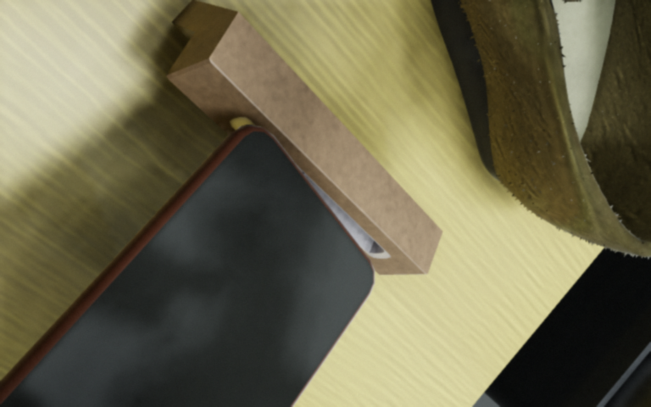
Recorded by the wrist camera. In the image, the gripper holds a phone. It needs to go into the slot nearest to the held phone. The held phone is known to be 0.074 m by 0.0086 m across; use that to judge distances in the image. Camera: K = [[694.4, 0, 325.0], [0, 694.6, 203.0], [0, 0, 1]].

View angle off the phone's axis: 64°
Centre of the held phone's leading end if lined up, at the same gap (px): (306, 214)
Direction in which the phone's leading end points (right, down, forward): [0.55, -0.71, 0.44]
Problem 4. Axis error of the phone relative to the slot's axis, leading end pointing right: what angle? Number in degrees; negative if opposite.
12
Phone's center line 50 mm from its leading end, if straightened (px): (254, 337)
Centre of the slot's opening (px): (315, 194)
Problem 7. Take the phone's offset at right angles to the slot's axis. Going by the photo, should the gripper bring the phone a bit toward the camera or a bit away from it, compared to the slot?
A bit away from the camera, 13.9 mm.
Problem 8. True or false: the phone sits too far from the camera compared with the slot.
False
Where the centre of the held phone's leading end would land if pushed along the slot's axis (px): (328, 179)
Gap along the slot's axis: 8.5 mm
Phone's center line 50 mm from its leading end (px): (224, 319)
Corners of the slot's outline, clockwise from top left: (234, 127), (252, 123), (386, 252), (368, 253)
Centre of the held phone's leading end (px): (319, 199)
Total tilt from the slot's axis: 12°
